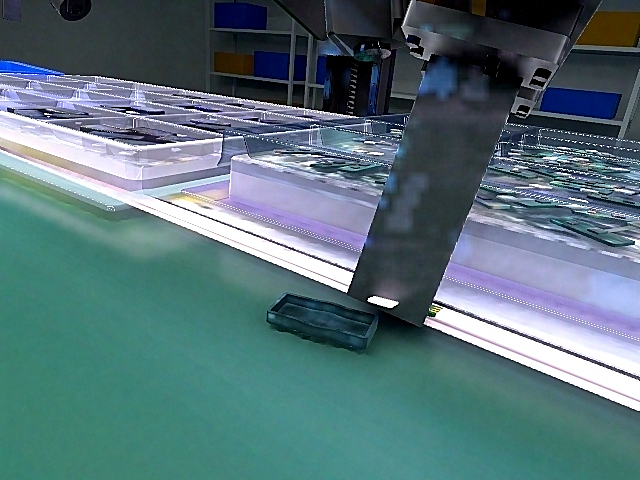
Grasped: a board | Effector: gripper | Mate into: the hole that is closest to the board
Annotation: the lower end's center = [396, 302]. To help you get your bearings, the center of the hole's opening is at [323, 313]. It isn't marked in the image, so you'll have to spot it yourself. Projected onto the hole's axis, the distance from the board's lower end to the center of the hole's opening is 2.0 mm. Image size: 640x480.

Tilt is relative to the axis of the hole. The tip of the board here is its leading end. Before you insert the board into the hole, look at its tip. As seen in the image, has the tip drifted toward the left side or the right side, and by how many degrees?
The left side, 2.9 degrees
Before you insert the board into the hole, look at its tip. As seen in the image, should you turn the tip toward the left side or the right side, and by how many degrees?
The right side, 2.9 degrees
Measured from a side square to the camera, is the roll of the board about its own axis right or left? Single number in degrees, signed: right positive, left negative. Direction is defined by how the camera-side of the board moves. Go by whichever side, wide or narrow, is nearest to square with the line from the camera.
-15.9
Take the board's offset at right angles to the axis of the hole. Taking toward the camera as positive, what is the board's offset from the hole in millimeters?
-11.0 mm
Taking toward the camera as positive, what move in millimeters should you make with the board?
11.0 mm
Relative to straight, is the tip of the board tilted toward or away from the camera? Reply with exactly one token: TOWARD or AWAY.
TOWARD
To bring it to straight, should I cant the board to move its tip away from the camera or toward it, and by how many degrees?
Tip away from the camera, 13.1°
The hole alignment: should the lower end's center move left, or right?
Left
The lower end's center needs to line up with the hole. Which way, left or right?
Left
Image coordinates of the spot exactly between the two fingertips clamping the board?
[390, 300]
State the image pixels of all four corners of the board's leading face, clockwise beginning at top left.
[350, 293], [363, 288], [442, 311], [434, 318]
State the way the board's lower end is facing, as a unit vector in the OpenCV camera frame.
[-0.17, 0.98, 0.14]
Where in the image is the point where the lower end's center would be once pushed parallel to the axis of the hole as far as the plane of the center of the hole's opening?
[395, 307]
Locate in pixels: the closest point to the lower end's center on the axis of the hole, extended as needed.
[323, 308]
